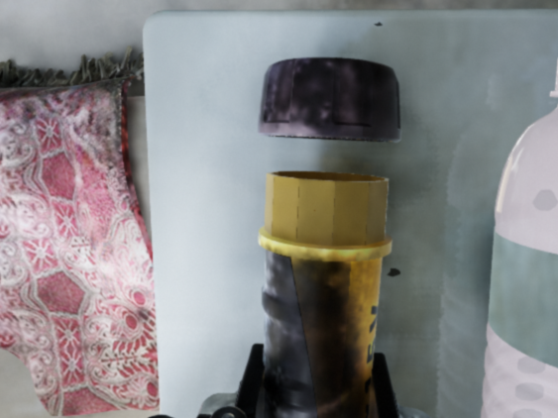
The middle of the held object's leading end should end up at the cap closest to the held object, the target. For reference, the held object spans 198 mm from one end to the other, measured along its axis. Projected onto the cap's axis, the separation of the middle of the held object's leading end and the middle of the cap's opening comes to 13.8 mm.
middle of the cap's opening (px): (328, 138)
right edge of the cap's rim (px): (393, 141)
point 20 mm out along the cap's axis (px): (325, 192)
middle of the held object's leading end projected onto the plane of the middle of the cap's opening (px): (329, 138)
